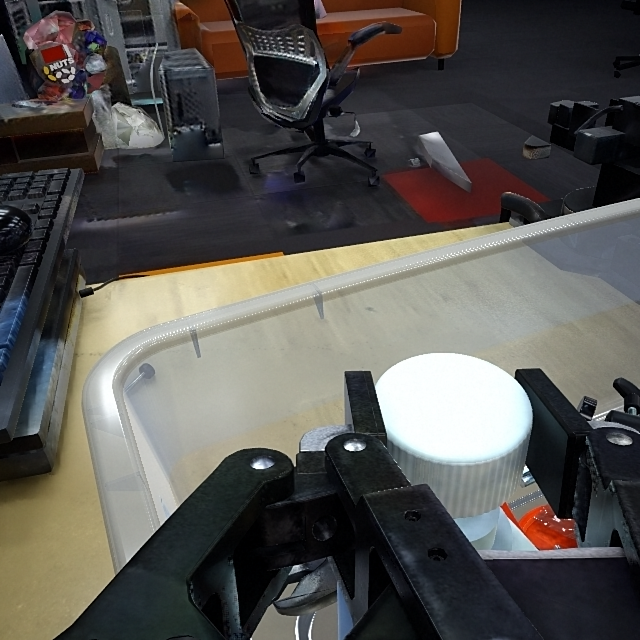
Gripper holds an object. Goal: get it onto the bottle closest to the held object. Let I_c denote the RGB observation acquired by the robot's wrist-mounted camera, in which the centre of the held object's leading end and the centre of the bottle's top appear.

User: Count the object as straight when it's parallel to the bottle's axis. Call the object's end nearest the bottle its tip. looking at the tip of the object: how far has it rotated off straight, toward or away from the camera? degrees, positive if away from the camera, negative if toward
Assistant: +3°
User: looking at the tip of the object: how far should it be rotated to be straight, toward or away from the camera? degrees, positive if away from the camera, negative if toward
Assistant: -3°
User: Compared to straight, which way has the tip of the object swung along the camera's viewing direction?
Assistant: Away from the camera
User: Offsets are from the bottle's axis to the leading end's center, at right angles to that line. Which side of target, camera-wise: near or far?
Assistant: Near.
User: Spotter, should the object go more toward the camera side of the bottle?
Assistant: No
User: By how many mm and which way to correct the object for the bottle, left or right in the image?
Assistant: 3 mm right
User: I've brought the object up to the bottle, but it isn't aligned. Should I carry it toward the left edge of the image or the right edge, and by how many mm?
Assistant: The right edge, 3 mm
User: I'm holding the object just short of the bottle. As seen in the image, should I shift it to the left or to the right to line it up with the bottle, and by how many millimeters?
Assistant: To the right, 3 mm
